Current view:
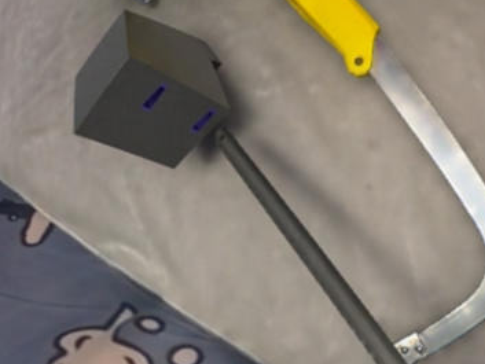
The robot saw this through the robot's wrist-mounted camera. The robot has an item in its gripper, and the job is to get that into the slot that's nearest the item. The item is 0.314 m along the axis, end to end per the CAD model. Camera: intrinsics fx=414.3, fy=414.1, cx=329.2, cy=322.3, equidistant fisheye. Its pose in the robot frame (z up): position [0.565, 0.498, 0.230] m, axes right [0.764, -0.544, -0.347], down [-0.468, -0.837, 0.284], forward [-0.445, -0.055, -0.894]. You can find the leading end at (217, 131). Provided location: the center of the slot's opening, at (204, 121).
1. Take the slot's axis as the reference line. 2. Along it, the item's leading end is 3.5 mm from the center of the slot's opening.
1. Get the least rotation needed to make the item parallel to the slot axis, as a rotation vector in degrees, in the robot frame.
[-4, -4, -10]

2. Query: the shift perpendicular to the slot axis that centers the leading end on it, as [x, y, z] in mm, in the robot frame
[0.0, 3.6, 8.8]

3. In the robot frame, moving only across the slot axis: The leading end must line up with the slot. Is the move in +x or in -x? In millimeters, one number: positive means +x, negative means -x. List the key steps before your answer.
Move right ≈ -5.4 mm, along [0.83, -0.21, -0.52]
Move away from the camera ≈ -7.9 mm, along [-0.56, -0.31, -0.77]
x: -5.4 × 0.83 + -7.9 × -0.56 = -0.1 mm
Answer: -0.1

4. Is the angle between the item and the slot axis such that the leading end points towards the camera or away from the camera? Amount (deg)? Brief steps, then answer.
If it were straight, the item would be seen about 43° from end-on
It's seen about 41° from end-on
Its rear end leans 43 - 41 = 2° towards the camera, so its leading end points away from the camera
Answer: 2 degrees away

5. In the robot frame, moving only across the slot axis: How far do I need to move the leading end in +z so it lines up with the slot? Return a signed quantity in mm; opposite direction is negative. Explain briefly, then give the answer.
Move right ≈ -5.4 mm, along [0.83, -0.21, -0.52]
Move away from the camera ≈ -7.9 mm, along [-0.56, -0.31, -0.77]
z: -5.4 × -0.52 + -7.9 × -0.77 = 8.9 mm
Answer: +8.9

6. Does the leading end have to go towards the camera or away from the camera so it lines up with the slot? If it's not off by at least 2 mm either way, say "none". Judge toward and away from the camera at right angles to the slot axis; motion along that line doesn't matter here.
towards

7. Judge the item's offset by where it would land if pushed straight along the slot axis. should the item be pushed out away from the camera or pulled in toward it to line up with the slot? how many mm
pulled in toward the camera, 7.9 mm
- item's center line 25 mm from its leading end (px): (236, 155)
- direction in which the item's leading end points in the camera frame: [-0.55, -0.78, 0.31]
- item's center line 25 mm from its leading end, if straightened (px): (228, 161)
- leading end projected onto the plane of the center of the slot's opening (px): (216, 127)
